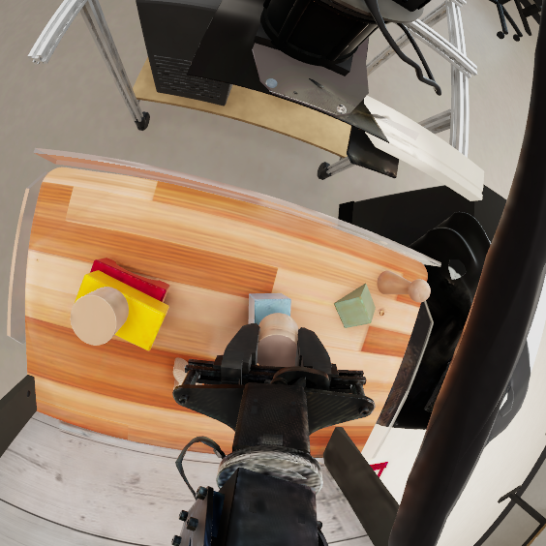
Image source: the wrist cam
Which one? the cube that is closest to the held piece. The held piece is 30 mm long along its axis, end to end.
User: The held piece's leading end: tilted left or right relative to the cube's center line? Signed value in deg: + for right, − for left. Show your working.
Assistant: Leading end at [278, 330]
30 mm back along its center line: [277, 354]
If it were straight, that would be at [291, 345]
The difference has a component of 13.0 px left
At about 1.55 px/mm, that's 13.0 / 1.55 = 8.4 mm
Its tail end leans asin(8.4 / 30) = 16° that way, so its leading end points right
Answer: 16
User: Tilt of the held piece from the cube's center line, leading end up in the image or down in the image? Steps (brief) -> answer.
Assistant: Leading end at [278, 330]
30 mm back along its center line: [277, 354]
If it were straight, that would be at [291, 345]
The difference has a component of 8.8 px down in the image
At about 1.49 px/mm, that's 8.8 / 1.49 = 5.9 mm
Its tail end leans asin(5.9 / 30) = 11° that way, so its leading end points up in the image
Answer: up
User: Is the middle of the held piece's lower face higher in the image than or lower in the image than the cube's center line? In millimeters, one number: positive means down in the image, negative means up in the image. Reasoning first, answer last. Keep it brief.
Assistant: Leading end at [278, 330], cube at [272, 318]
Gap along the axis ≈ 19.4 mm
Pushed straight on, it lands at [271, 323]
Its miss has a component of 5.1 px down in the image
Scale that way ≈ 1.24 px/mm
Offset = 5.1 / 1.24 = 4.1 mm
Answer: 4.1
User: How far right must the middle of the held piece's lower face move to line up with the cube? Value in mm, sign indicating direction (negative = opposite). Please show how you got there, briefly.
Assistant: Leading end at [278, 330], cube at [272, 318]
Gap along the axis ≈ 19.4 mm
Pushed straight on, it lands at [271, 323]
Its miss has a component of 1.2 px left
Scale that way ≈ 1.25 px/mm
Offset = 1.2 / 1.25 = 1.0 mm
Answer: 1.0
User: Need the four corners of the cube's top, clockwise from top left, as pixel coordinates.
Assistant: [254, 299], [291, 298], [289, 336], [253, 337]
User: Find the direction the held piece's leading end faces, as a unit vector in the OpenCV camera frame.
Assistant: [0.08, -0.39, 0.92]
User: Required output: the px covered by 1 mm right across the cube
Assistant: 1.2
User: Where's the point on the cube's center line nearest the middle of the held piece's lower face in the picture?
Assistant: [279, 325]
